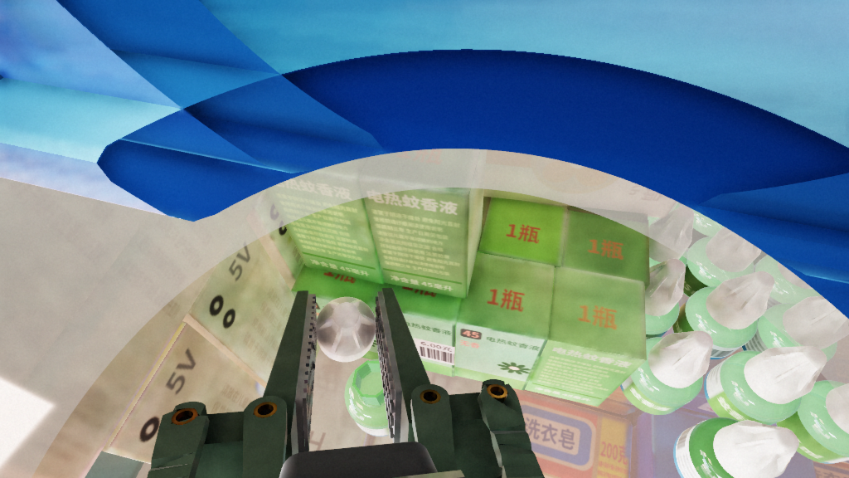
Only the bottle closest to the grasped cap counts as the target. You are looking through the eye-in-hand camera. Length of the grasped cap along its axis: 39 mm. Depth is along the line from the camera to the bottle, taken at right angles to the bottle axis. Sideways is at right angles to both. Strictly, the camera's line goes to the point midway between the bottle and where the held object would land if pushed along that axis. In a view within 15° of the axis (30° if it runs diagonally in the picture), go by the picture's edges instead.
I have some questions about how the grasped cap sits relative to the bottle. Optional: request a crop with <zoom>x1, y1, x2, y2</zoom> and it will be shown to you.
<zoom>280, 230, 460, 410</zoom>
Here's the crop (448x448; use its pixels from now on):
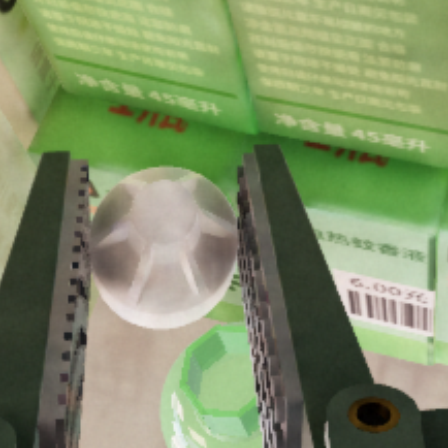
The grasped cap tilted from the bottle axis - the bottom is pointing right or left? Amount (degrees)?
4° left
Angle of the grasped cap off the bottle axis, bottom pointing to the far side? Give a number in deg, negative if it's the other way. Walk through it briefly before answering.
Bottom at (164, 255)
30 mm back along its center line: (164, 221)
If it were straight, that would be at (130, 184)
The difference has a component of 45.1 px to the near side
At about 5.35 px/mm, that's 45.1 / 5.35 = 8.4 mm
Its rear end leans asin(8.4 / 30) = 16° that way, so its bottom points to the far side
So: 16
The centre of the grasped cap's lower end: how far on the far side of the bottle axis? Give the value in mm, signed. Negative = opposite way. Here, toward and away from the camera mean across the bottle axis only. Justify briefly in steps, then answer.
Bottom at (164, 255), bottle at (227, 370)
Gap along the axis ≈ 50.1 mm
Pushed straight on, it lands at (206, 342)
Its miss has a component of 34.7 px to the far side
Scale that way ≈ 4.3 px/mm
Offset = 34.7 / 4.3 = 8.1 mm
So: 8.1
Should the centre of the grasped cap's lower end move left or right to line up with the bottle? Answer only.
right
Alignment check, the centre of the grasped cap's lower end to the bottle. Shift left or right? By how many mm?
1.4 mm right
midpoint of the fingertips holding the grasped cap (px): (164, 214)
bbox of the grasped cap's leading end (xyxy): [90, 184, 236, 328]
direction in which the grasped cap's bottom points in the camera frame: [-0.16, 0.37, 0.92]
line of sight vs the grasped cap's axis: 10°
